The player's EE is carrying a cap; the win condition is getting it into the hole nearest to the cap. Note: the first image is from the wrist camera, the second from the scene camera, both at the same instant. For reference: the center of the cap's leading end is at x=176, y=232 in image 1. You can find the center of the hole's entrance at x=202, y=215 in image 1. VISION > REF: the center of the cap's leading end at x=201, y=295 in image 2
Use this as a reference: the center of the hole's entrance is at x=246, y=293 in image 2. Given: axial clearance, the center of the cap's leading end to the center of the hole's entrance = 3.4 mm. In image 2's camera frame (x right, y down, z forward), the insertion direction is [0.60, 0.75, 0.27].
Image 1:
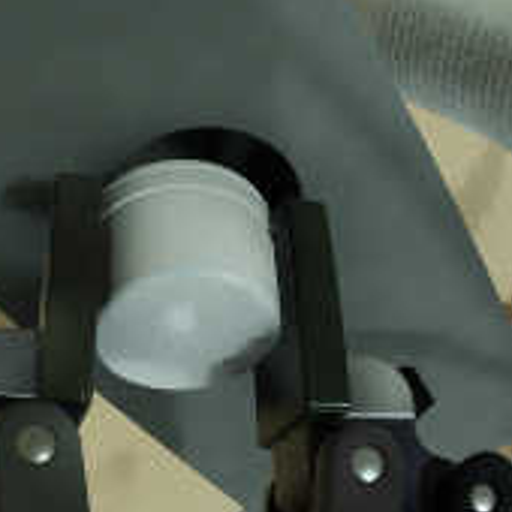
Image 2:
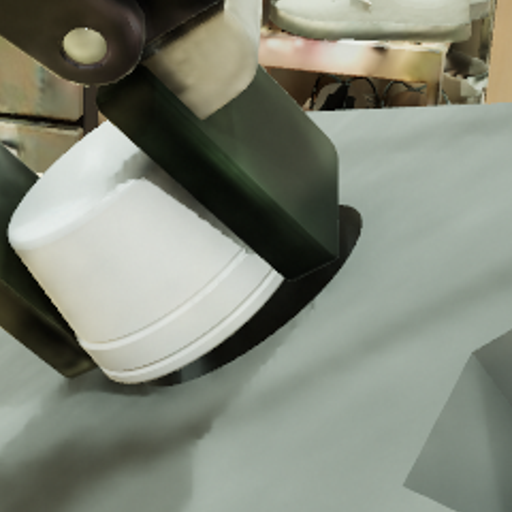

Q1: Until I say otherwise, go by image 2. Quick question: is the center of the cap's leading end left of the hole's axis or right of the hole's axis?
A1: left
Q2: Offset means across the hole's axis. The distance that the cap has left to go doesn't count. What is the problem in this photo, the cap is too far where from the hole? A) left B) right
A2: A
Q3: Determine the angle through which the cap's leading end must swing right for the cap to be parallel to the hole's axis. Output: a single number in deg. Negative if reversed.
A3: -1
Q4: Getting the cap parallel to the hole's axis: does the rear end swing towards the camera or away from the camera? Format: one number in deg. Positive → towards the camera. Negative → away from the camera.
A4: -5
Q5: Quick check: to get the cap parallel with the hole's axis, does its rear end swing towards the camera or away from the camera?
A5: away
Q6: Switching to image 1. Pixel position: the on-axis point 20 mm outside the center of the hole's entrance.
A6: x=213, y=293
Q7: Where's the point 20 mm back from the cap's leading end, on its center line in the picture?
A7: x=184, y=321
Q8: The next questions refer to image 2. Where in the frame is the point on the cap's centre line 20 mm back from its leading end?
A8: x=109, y=183
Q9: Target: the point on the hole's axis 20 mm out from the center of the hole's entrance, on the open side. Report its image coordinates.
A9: x=156, y=176
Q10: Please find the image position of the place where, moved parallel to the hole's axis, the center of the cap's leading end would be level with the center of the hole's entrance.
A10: x=216, y=314
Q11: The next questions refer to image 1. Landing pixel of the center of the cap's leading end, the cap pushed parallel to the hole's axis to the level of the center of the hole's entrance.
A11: x=175, y=220
